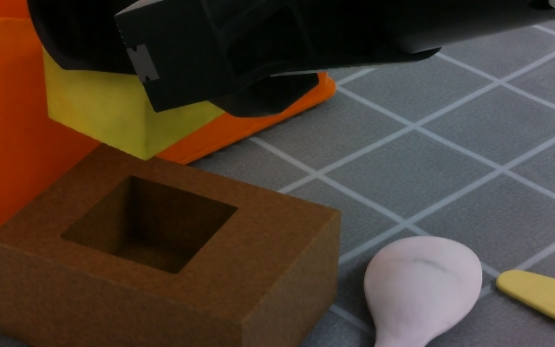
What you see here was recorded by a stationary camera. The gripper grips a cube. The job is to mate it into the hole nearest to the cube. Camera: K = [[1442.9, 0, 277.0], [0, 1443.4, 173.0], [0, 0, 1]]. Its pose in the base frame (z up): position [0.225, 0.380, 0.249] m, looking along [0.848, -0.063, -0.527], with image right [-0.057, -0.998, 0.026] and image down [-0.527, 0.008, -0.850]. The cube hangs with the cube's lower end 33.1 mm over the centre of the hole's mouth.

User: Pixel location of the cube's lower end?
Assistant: [141, 113]
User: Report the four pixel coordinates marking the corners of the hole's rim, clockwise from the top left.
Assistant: [57, 237], [129, 174], [241, 207], [175, 275]
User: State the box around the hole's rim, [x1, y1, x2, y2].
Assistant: [57, 174, 241, 275]
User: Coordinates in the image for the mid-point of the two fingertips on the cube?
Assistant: [91, 2]
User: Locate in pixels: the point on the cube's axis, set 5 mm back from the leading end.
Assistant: [140, 96]
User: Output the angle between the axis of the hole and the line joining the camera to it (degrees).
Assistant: 56°
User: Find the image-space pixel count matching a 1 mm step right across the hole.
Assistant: 3.7
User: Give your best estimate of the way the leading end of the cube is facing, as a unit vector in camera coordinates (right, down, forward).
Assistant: [-0.01, 0.85, 0.53]
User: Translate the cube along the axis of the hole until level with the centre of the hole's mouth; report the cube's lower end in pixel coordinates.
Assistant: [144, 220]
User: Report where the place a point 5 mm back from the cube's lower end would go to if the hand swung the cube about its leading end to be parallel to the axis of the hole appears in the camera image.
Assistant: [140, 96]
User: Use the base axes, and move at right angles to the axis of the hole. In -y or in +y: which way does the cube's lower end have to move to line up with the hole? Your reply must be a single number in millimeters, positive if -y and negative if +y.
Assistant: 1.9
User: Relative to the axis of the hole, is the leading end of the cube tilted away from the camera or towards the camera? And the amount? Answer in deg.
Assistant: 0°
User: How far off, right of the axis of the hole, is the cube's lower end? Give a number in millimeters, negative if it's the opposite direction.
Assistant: -1.9
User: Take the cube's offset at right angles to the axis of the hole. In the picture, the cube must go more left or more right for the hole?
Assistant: More right
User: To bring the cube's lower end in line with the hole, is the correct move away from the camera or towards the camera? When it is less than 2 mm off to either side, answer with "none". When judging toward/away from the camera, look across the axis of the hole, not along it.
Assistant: none
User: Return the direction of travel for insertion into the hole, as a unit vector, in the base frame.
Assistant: [0.00, 0.00, -1.00]
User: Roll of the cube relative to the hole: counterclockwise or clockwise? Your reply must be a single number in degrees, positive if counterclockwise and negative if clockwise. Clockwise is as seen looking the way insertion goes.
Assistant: -11
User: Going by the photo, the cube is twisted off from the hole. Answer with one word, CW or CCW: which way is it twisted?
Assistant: CW
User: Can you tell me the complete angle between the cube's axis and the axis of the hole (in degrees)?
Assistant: 1°
